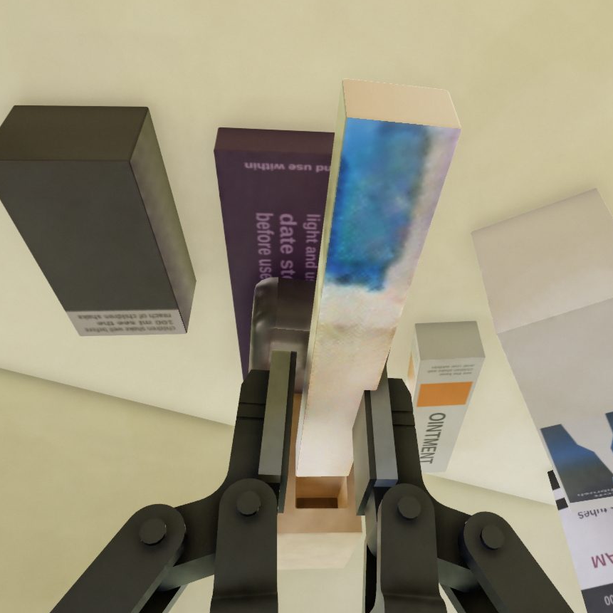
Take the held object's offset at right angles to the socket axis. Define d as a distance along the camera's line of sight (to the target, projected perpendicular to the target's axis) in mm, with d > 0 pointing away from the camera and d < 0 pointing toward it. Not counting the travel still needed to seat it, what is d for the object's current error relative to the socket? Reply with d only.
4

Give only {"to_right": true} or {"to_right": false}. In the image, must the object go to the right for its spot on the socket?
{"to_right": true}

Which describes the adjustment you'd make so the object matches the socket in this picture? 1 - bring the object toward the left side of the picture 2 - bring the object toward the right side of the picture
2

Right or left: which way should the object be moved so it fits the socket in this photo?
right

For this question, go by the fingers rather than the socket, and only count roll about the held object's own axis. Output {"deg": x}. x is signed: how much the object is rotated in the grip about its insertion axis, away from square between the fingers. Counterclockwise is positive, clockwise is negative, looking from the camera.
{"deg": 2.7}
